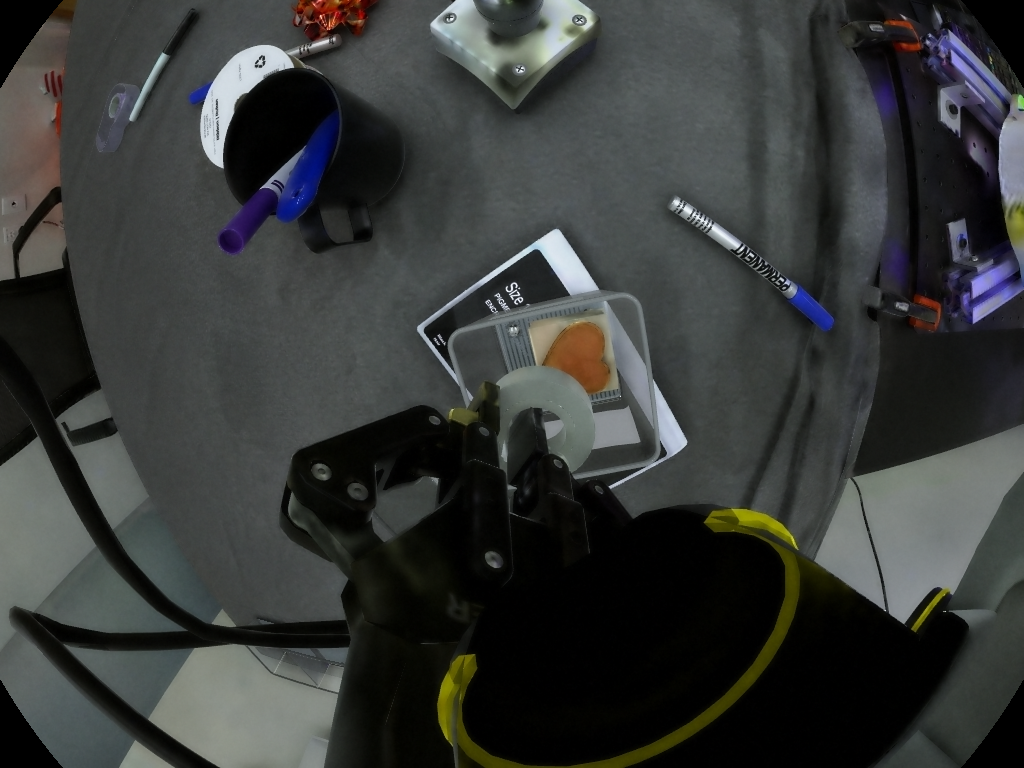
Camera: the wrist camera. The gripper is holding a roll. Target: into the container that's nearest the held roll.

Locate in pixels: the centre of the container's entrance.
(560, 402)
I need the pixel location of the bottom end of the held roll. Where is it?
(538, 416)
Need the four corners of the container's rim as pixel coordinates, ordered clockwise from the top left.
(447, 336), (635, 294), (658, 461), (496, 489)
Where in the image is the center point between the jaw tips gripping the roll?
(503, 409)
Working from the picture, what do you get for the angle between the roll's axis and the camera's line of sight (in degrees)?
26 degrees
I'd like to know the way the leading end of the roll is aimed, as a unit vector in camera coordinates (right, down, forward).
[0.10, -0.37, 0.92]
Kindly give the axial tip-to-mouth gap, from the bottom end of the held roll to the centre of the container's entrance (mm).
11.6 mm
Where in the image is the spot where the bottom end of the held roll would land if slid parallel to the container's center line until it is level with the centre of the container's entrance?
(539, 406)
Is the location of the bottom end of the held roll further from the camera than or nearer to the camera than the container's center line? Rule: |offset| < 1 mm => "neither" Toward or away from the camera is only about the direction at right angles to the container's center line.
Further
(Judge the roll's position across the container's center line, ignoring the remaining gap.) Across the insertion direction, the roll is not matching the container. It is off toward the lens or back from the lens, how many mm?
Back from the lens, 2.8 mm.
